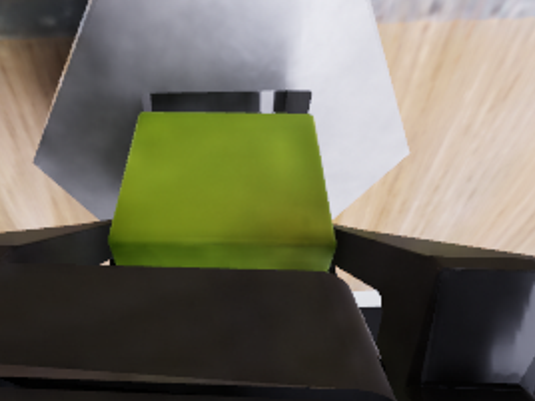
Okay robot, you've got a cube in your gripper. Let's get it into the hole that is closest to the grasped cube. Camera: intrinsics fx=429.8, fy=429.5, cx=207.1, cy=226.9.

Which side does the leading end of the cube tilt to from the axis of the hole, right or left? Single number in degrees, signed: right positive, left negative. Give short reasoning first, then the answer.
Leading end at [224, 174]
30 mm back along its center line: [222, 237]
If it were straight, that would be at [232, 235]
The difference has a component of 9.8 px left
At about 3.05 px/mm, that's 9.8 / 3.05 = 3.2 mm
Its back end leans asin(3.2 / 30) = 6° that way, so its leading end points right
So: 6
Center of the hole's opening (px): [224, 158]
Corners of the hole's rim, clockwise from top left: [141, 93], [313, 89], [287, 208], [155, 212]
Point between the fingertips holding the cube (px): [222, 237]
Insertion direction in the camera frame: [-0.05, -0.75, 0.66]
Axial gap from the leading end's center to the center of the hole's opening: 8.7 mm
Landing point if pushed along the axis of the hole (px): [223, 159]
